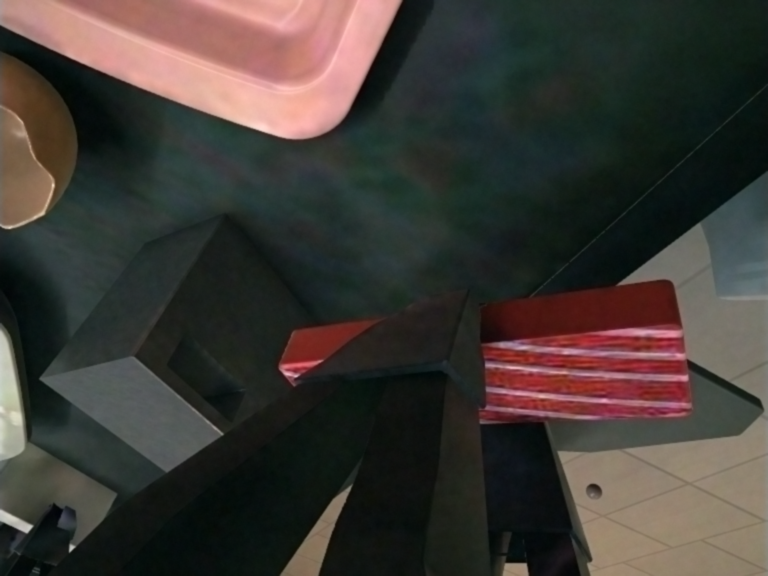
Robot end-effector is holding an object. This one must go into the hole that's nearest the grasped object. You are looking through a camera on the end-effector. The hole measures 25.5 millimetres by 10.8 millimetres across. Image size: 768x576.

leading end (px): (311, 381)
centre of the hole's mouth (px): (209, 378)
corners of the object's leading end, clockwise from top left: (291, 328), (342, 394), (330, 430), (274, 366)
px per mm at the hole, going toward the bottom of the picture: 3.9
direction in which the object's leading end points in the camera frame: [-0.89, 0.14, 0.44]
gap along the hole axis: 33.9 mm
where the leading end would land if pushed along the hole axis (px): (203, 400)

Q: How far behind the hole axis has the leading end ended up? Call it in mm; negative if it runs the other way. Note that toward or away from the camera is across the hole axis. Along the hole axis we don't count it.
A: -3.0

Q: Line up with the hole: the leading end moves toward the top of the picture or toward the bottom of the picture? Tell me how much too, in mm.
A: 5.1 mm up

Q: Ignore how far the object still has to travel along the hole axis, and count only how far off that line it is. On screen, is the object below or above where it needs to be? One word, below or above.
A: below

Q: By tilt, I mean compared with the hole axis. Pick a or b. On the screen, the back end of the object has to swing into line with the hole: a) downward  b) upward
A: b

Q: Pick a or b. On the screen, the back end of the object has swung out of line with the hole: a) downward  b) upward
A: a

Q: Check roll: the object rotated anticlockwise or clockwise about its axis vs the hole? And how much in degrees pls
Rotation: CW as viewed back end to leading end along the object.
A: 1° anticlockwise

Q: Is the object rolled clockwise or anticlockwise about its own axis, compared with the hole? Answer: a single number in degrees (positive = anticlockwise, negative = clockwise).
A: +1

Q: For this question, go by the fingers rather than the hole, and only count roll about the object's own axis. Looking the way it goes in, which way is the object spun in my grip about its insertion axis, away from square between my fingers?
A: Counterclockwise

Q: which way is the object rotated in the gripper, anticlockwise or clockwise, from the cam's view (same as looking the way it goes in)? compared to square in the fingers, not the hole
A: anticlockwise

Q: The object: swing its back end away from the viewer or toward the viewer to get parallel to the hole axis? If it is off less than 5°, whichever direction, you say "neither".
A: neither
